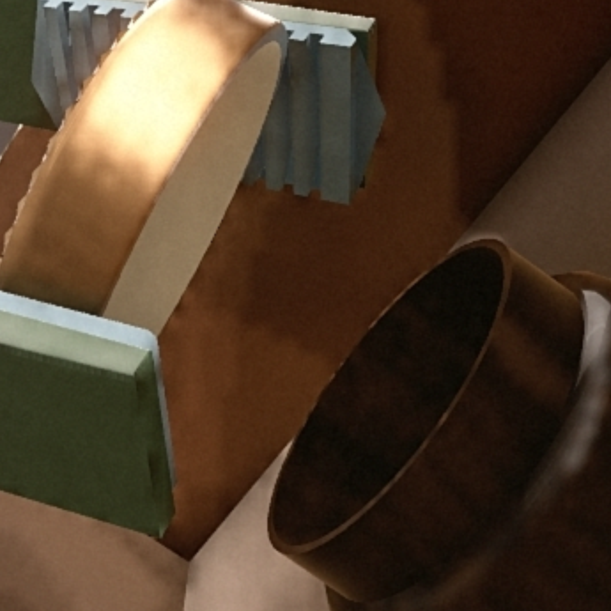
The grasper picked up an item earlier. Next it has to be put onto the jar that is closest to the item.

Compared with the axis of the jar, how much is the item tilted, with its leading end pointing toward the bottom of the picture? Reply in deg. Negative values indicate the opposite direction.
-8

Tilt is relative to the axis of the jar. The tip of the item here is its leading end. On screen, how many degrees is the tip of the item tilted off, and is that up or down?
8°, up

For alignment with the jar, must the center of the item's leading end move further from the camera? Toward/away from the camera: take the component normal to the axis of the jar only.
Yes

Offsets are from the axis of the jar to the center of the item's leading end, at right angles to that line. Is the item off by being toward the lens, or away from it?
Toward the lens, 3 mm.

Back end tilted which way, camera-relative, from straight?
Away from the camera.

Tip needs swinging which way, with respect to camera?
Away from the camera.

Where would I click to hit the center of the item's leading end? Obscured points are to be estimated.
[181, 239]

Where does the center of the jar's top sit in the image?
[380, 392]

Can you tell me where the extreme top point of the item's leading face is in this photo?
[289, 32]

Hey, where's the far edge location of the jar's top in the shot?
[339, 363]

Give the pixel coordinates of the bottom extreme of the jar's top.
[269, 544]

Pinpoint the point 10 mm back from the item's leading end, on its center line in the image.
[108, 201]

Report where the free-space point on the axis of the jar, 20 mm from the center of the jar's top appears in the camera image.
[248, 301]

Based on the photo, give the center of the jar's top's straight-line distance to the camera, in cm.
14.7 cm

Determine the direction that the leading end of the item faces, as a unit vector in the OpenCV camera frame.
[0.87, 0.46, -0.19]

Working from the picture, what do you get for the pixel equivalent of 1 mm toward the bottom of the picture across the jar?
8.1

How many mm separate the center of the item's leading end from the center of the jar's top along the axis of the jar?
31 mm

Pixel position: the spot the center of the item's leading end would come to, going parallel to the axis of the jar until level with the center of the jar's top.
[393, 387]
